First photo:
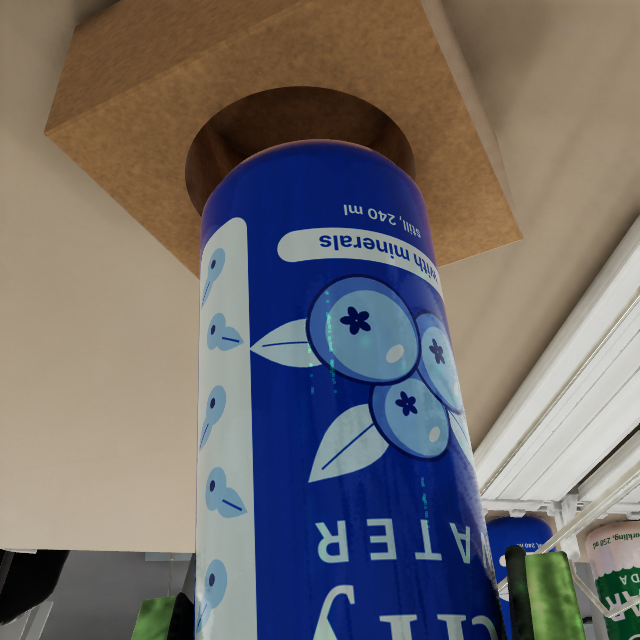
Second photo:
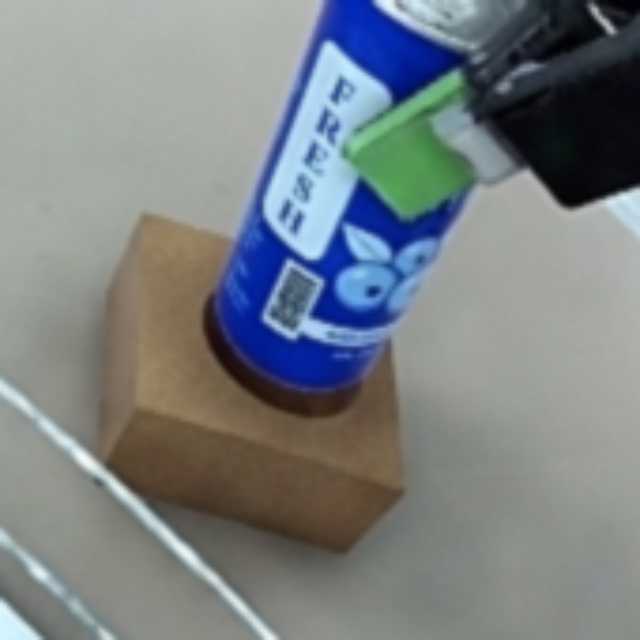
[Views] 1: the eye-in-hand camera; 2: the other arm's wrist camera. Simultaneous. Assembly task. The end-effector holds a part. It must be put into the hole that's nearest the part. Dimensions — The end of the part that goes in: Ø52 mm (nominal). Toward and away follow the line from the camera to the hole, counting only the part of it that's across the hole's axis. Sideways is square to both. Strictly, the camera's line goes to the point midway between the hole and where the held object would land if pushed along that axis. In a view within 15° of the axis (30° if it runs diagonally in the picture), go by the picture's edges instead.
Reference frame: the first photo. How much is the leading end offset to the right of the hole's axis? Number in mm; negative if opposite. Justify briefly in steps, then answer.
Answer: Leading end at [312, 208], hole at [300, 183]
Gap along the axis ≈ 8.4 mm
Pushed straight in, it lands at [311, 183]
Its miss has a component of 10.9 px to the right
Scale that way ≈ 4.13 px/mm
Offset = 10.9 / 4.13 = 2.6 mm
Final answer: 2.6

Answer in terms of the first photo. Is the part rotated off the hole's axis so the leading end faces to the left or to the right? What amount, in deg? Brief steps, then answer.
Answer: Leading end at [312, 208]
50 mm back along its center line: [328, 403]
If it were straight, that would be at [318, 393]
The difference has a component of 10.1 px to the right
At about 5.06 px/mm, that's 10.1 / 5.06 = 2.0 mm
Its rear end leans asin(2.0 / 50) = 2° that way, so its leading end points to the left
Final answer: left, 2 degrees

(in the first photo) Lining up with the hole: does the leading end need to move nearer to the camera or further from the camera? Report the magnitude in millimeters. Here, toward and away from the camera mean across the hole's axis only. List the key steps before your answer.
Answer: The first photo: leading end at [312, 208], hole at [300, 183]
The second photo: leading end at [291, 333], hole at [284, 345]
Let g be the gap along the axis, d the offset away from the first photo's camera, and s the offset to the right in the first photo
s ≈ 2.6 mm
In the first photo it looks 5.9 mm out along the axis: 0.69 g + 0.73 d - 0.01 s = 5.9
In the second photo it looks -0.3 mm across the axis (right is positive): -1.0 d - 0.03 s = -0.3
Solving: g = 8.4 mm, d = 0.2 mm
Final answer: nearer, 0.2 mm

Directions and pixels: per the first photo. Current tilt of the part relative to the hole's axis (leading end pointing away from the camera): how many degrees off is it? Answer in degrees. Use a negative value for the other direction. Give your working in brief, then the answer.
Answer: If it were straight, the part would be seen about 45° from end-on
It's seen about 51° from end-on
Its rear end leans 51 - 45 = 6° further from the camera, so its leading end points nearer to the camera
Final answer: -6
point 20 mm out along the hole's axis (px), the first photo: [302, 245]
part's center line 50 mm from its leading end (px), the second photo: [345, 220]
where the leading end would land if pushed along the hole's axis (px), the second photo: [280, 349]

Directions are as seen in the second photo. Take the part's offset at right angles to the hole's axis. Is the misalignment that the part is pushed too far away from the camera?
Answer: No
